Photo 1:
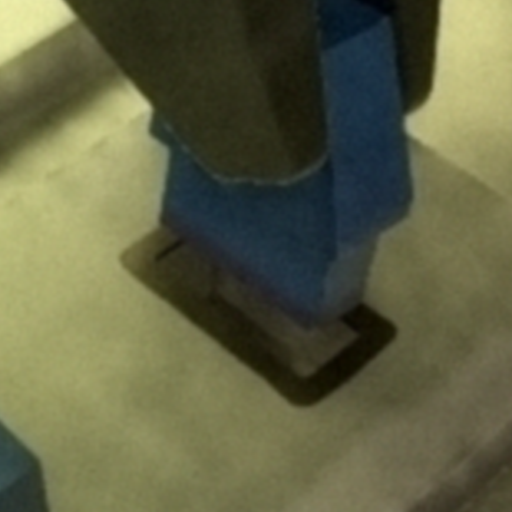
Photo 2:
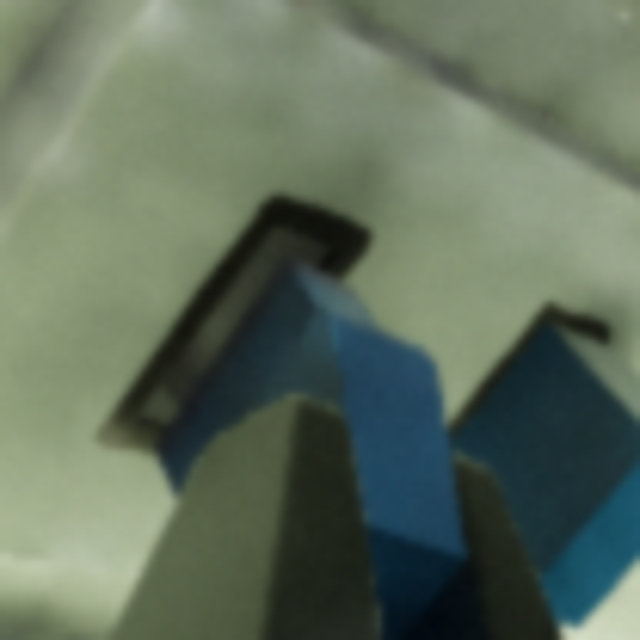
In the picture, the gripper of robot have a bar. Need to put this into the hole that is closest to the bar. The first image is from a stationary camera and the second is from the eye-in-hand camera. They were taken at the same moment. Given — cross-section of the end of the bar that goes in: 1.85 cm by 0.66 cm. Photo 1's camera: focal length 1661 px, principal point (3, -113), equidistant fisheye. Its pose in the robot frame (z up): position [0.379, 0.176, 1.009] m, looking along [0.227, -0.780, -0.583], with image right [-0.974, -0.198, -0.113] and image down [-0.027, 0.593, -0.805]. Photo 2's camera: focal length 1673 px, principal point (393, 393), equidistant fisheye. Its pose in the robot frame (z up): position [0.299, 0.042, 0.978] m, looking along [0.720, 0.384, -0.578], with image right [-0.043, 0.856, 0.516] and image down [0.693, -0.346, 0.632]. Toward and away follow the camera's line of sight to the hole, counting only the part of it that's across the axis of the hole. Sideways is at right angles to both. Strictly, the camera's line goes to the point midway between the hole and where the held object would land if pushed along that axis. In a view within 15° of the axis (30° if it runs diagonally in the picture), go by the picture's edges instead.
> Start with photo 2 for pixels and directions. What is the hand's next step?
Tilt the bar's back end 6° to the right and 12° away from the viewer, pivoting on its leading end. Roll it 2° clockwise, as seen from its back end. Then slide it straight in.
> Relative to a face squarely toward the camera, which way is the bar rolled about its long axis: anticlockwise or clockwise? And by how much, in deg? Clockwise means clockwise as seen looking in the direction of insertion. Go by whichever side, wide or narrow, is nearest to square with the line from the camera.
anticlockwise, 34°
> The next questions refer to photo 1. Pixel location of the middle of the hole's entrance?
(256, 294)
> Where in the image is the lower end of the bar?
(258, 261)
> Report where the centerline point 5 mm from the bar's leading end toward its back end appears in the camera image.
(267, 217)
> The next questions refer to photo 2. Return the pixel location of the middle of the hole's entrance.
(236, 336)
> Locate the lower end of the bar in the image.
(251, 367)
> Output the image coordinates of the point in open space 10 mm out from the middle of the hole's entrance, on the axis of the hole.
(298, 419)
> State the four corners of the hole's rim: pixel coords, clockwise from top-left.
(274, 224), (340, 250), (200, 438), (132, 421)
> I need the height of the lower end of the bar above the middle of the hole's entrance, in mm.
3.8 mm
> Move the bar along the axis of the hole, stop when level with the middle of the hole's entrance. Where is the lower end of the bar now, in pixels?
(228, 337)
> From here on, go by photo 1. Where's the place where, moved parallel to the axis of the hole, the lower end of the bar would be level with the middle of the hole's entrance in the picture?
(258, 289)
